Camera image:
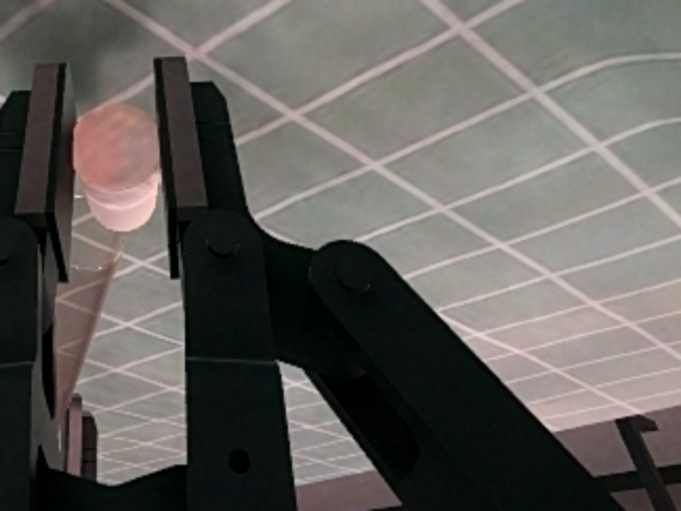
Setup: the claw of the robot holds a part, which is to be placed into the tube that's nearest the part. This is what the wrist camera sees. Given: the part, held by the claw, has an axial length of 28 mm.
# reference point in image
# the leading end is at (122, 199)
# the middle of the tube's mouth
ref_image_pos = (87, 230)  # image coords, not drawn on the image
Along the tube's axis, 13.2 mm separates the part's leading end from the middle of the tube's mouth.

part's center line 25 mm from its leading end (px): (116, 150)
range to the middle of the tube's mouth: 18.8 cm
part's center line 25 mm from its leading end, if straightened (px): (139, 143)
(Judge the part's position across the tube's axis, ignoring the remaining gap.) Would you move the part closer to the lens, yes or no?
Yes
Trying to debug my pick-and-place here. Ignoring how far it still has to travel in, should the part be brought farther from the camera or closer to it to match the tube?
Closer
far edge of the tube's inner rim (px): (97, 197)
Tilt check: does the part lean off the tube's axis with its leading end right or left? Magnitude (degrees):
right, 10°
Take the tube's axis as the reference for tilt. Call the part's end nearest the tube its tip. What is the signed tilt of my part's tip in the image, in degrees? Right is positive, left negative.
10°
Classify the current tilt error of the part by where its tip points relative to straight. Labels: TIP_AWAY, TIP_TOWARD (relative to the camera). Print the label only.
TIP_AWAY
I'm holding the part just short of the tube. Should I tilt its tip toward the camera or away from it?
Toward the camera.
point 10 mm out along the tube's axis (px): (92, 211)
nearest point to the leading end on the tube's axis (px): (94, 205)
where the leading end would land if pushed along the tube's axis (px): (114, 223)
